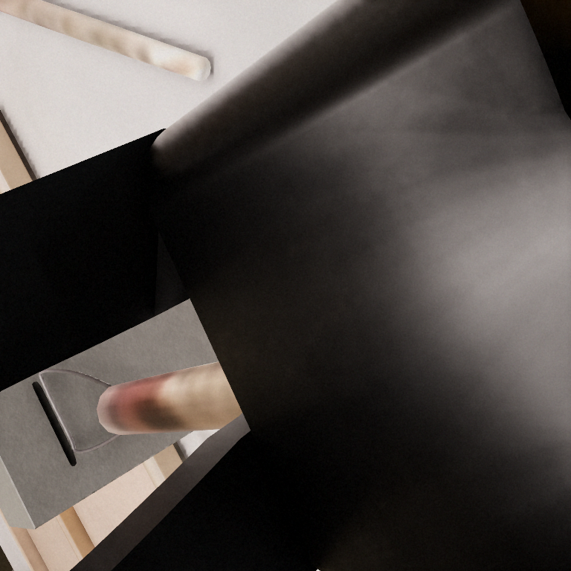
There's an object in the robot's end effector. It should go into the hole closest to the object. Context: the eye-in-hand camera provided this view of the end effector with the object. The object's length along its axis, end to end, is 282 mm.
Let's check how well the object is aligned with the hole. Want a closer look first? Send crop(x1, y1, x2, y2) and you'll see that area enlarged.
crop(0, 290, 240, 530)
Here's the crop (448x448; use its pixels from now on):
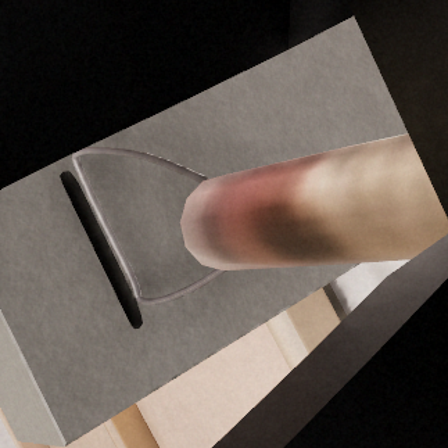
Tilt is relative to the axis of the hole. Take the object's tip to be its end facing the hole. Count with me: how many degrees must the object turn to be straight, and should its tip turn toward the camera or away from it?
6 degrees, away from the camera.
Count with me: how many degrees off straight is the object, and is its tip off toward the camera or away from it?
6 degrees, toward the camera.
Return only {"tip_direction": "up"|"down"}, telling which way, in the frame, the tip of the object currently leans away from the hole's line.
{"tip_direction": "up"}
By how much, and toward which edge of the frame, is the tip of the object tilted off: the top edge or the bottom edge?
6° toward the top edge
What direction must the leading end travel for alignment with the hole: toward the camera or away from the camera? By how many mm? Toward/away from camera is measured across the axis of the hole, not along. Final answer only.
toward, 1.4 mm
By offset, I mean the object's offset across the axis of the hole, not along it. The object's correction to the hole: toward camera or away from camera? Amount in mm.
Toward camera, 1.4 mm.
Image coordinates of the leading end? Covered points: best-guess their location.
(106, 229)
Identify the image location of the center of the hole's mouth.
(102, 249)
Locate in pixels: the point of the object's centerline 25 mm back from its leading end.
(155, 221)
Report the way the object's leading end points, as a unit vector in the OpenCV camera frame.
[-0.66, 0.21, 0.72]
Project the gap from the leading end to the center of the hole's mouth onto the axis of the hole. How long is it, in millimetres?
2.7 mm
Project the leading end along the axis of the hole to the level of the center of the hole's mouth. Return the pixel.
(102, 231)
